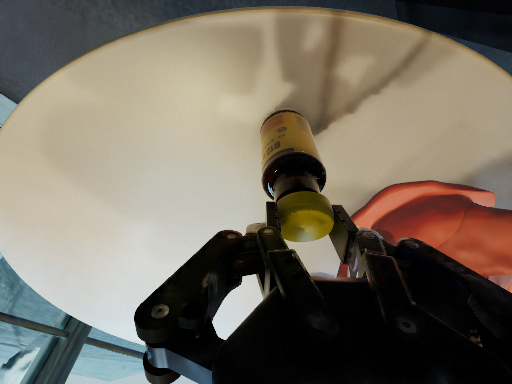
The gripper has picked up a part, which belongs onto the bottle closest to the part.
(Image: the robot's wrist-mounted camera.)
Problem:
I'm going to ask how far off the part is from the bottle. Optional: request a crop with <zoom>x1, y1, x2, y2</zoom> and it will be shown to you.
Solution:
<zoom>250, 150, 360, 260</zoom>
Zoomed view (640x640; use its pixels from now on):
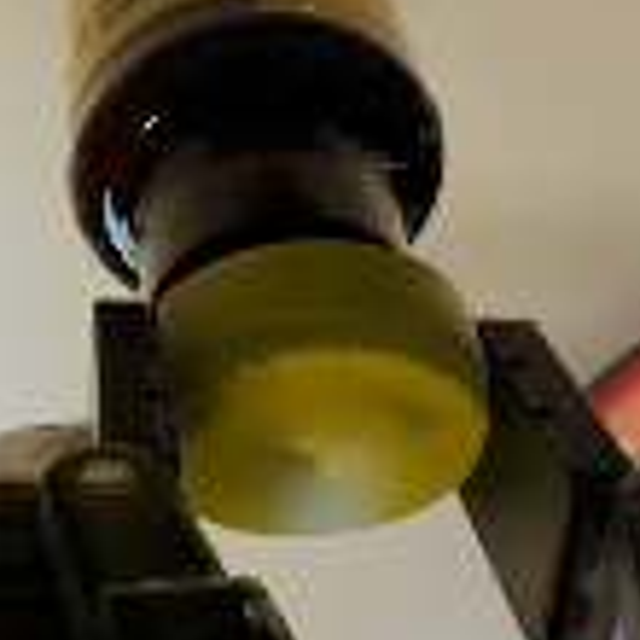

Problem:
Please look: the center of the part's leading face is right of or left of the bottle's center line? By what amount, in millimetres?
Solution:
Right, 1.5 mm

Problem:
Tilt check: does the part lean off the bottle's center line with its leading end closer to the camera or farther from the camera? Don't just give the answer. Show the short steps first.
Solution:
Leading end at (301, 351)
10 mm back along its center line: (310, 421)
If it were straight, that would be at (312, 414)
The difference has a component of 6.7 px farther from the camera
At about 5.78 px/mm, that's 6.7 / 5.78 = 1.2 mm
Its rear end leans asin(1.2 / 10) = 7° that way, so its leading end points closer to the camera
Answer: Closer

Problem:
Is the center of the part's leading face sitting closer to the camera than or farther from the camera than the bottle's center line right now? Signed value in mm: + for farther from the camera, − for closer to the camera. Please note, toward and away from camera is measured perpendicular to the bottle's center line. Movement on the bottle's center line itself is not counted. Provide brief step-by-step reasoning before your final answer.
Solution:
Leading end at (301, 351), bottle at (282, 321)
Gap along the axis ≈ 2.6 mm
Pushed straight on, it lands at (298, 335)
Its miss has a component of 17.3 px farther from the camera
Scale that way ≈ 5.86 px/mm
Offset = 17.3 / 5.86 = 3.0 mm
Answer: +3.0

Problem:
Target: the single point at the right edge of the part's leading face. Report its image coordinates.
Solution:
(474, 328)

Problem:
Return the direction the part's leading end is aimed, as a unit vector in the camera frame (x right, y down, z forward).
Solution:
[0.01, -0.75, 0.66]

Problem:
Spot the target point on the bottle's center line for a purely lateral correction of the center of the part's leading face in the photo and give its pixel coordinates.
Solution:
(285, 336)
